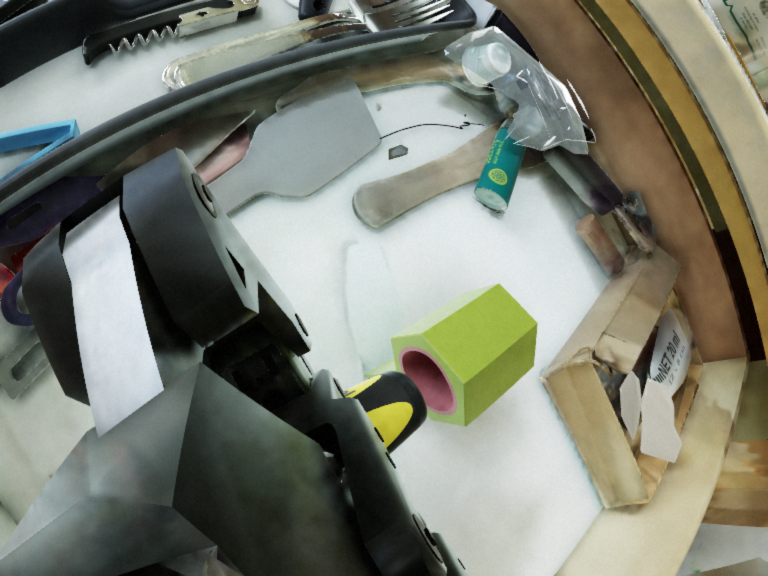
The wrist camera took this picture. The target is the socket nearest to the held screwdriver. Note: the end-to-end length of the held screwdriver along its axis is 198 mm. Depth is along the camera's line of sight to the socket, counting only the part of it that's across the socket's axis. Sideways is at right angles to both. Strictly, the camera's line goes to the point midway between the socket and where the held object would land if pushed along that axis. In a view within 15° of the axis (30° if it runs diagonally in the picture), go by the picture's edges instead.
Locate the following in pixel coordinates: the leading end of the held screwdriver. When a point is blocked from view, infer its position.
(412, 391)

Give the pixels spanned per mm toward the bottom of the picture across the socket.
2.5

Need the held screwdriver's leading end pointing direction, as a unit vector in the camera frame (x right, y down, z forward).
[0.78, -0.40, 0.48]

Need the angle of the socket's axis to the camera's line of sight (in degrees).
63°

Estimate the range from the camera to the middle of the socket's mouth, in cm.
15.9 cm

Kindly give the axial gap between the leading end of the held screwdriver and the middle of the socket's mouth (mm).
12 mm

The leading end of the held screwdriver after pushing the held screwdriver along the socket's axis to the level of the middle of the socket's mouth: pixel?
(436, 374)

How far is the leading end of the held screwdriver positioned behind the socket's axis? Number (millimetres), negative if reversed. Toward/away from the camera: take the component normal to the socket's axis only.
-10

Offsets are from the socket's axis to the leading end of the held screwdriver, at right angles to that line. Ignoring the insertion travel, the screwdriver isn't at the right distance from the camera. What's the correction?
Move it farther from the camera.

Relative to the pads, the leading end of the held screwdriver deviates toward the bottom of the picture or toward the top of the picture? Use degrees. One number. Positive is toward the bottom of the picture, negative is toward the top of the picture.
2
